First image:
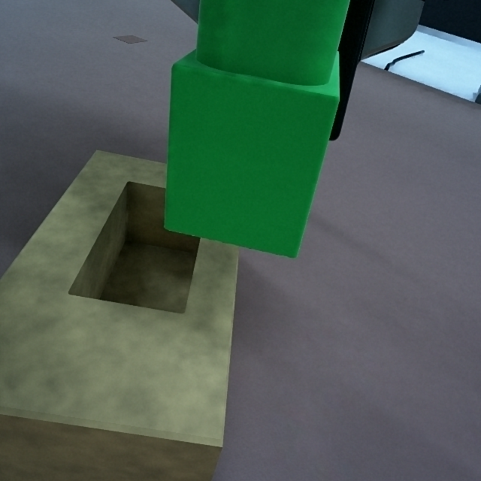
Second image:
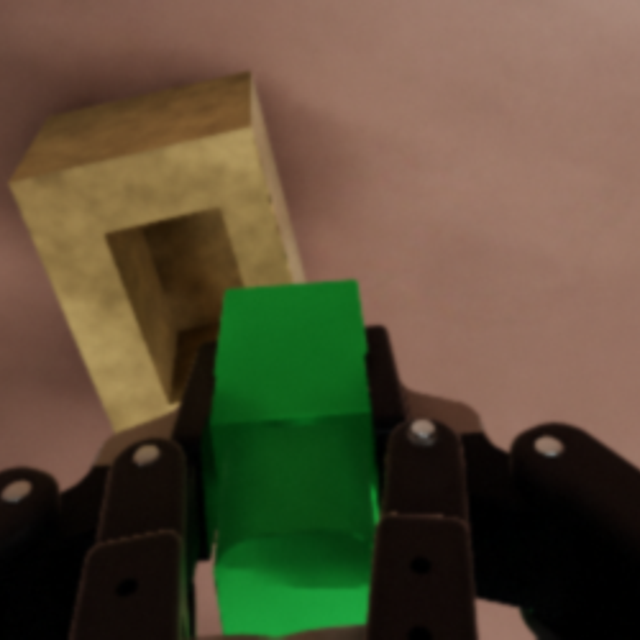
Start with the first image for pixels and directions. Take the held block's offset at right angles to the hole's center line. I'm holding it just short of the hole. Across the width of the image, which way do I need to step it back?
To the left.
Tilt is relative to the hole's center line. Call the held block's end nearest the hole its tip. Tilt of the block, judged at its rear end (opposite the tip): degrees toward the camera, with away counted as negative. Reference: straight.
-2°
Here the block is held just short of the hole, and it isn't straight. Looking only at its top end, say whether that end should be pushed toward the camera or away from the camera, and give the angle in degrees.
Toward the camera, 2°
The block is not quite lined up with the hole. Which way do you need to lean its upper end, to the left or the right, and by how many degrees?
To the right, 3°
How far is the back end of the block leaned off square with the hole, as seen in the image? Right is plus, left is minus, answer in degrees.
-3°
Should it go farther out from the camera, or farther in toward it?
Farther out from the camera, 6.7 mm.
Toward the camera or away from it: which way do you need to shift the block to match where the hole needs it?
Away
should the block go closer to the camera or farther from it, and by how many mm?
farther from the camera, 6.7 mm
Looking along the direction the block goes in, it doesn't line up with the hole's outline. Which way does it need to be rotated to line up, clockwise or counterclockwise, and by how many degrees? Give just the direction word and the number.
counterclockwise 8
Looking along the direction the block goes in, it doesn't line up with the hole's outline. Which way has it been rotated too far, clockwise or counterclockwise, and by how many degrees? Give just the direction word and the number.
clockwise 8
